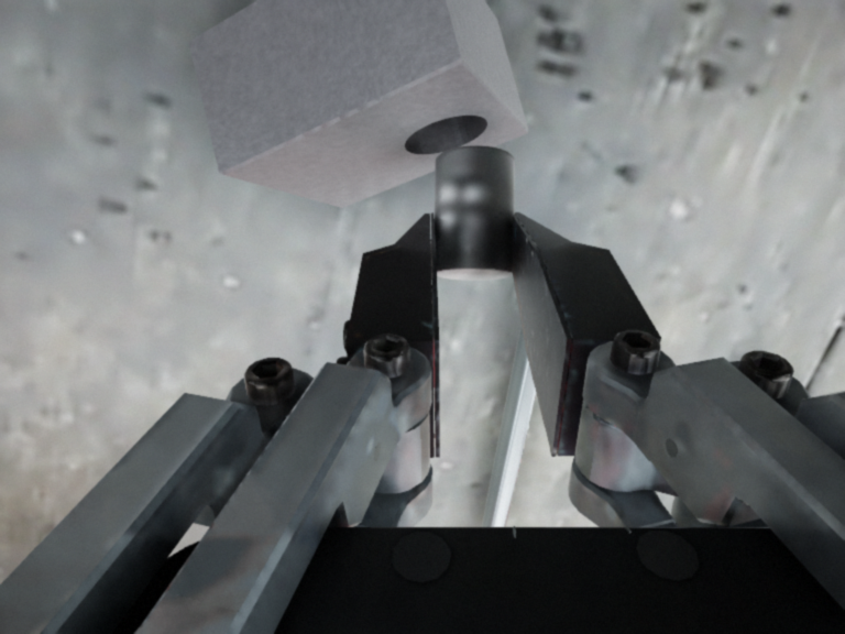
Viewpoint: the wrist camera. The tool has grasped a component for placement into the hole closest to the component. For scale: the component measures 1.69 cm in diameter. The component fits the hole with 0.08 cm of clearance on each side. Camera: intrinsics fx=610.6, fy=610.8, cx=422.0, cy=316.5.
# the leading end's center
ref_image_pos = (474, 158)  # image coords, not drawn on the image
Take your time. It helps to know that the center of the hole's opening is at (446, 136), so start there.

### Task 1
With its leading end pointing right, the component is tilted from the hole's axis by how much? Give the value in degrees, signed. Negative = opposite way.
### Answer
15.5
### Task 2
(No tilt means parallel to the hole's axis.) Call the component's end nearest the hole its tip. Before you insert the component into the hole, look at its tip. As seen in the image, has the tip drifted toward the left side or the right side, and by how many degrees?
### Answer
The right side, 15.5 degrees
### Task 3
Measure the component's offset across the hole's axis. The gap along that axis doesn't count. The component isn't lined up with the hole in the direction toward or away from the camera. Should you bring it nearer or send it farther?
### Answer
Farther
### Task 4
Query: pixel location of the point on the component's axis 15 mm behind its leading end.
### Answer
(474, 227)
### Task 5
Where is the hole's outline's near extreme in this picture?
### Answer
(440, 120)
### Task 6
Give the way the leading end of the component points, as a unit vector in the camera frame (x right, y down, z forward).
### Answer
[0.02, -1.00, 0.07]
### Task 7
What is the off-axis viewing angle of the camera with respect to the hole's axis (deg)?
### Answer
69.5
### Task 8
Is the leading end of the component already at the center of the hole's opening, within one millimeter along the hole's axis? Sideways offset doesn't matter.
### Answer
No
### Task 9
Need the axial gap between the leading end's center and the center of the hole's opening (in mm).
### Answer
7.2
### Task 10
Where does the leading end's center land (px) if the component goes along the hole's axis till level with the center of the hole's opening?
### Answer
(466, 127)
